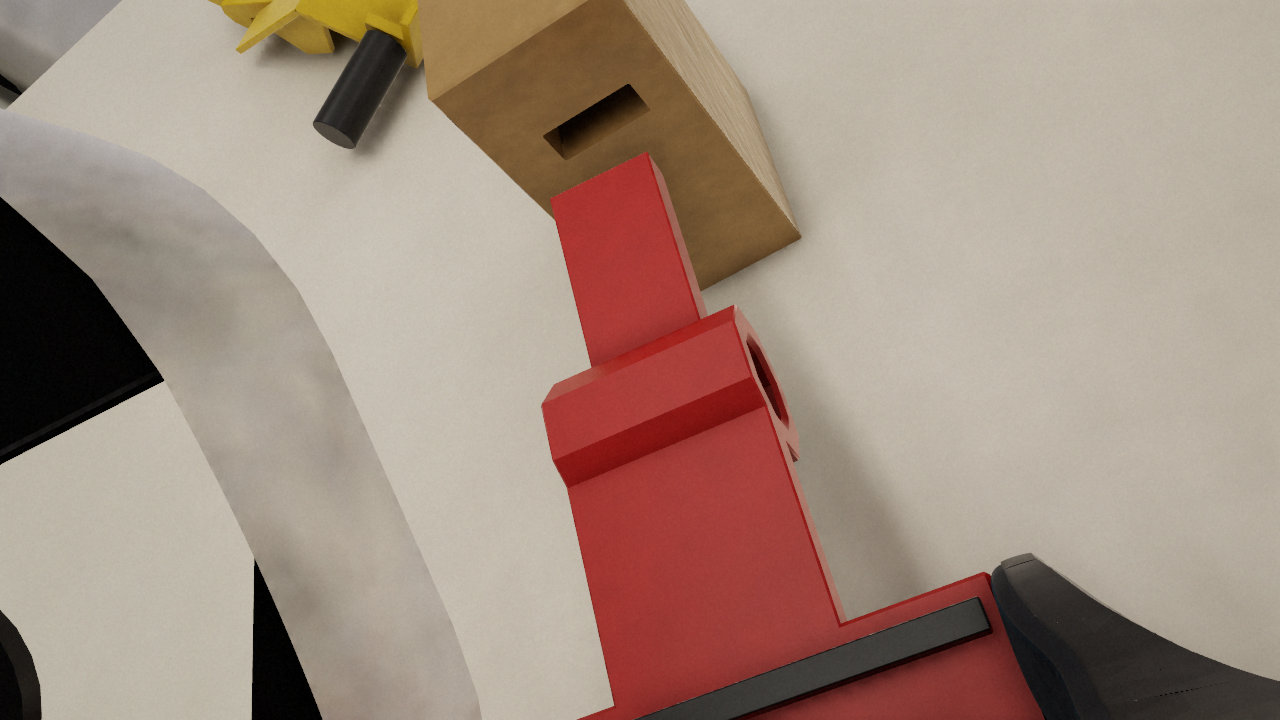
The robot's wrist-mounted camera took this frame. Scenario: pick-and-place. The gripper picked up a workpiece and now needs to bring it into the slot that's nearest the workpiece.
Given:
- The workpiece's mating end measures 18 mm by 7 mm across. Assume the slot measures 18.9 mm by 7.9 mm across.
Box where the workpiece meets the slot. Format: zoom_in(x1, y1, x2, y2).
zoom_in(300, 0, 1000, 700)
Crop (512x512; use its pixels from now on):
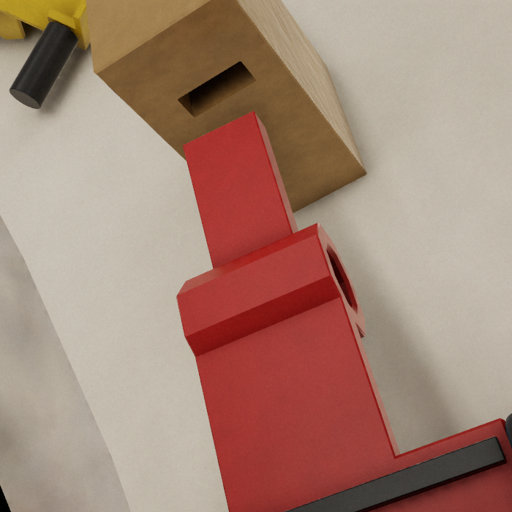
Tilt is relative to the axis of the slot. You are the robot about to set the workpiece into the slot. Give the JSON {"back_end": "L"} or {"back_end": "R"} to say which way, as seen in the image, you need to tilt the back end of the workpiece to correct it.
{"back_end": "L"}
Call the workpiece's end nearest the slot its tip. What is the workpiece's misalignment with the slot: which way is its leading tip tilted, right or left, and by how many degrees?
Left, 2 degrees
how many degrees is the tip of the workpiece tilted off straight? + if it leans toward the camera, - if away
+5°
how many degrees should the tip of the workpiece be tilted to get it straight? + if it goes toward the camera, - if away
-5°
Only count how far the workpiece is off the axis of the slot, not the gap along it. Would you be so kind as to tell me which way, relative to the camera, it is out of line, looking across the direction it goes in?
Toward the camera
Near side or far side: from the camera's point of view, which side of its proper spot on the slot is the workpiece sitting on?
Near side
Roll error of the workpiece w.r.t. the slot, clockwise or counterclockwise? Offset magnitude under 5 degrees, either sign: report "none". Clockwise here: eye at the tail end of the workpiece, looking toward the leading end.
clockwise
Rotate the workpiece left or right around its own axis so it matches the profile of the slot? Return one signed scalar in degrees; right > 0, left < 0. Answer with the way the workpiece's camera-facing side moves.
-6
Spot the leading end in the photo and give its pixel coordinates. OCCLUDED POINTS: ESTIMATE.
[223, 135]
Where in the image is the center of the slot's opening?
[216, 90]
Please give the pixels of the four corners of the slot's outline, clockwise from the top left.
[176, 99], [240, 60], [256, 80], [194, 117]
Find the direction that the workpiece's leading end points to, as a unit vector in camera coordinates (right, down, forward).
[-0.23, -0.82, 0.53]
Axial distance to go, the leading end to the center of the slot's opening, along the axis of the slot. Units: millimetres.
23 mm
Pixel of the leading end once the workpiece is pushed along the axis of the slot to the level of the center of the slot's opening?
[208, 69]
